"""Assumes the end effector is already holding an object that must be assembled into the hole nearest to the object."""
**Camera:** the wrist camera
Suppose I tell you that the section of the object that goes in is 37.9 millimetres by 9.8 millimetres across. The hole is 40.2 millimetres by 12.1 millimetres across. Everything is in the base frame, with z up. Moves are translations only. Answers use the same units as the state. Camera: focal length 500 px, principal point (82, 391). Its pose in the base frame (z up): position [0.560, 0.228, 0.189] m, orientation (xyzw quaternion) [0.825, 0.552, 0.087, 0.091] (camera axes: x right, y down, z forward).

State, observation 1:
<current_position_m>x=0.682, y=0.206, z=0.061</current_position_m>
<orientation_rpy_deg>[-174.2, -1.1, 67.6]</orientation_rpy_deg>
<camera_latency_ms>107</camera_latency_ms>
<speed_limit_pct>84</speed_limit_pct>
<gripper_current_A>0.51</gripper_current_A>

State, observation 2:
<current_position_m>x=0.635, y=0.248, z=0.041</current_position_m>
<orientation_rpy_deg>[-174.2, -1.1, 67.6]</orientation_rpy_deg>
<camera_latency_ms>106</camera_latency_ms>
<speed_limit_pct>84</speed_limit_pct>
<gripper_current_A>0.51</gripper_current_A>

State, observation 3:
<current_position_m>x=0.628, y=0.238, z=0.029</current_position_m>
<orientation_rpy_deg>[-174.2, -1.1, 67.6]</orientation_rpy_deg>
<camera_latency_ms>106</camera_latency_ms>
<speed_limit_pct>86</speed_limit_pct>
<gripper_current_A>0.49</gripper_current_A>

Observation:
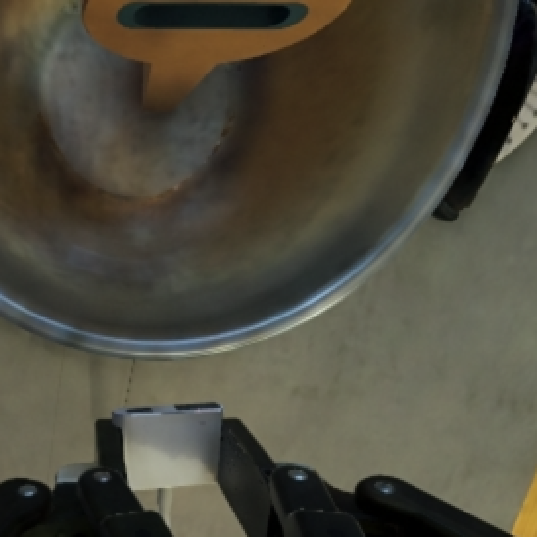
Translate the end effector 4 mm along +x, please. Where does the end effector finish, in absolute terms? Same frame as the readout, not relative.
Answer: x=0.632, y=0.238, z=0.029
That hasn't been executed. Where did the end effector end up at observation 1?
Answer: x=0.682, y=0.206, z=0.061
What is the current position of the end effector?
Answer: x=0.628, y=0.238, z=0.029
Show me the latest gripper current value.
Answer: 0.49 A
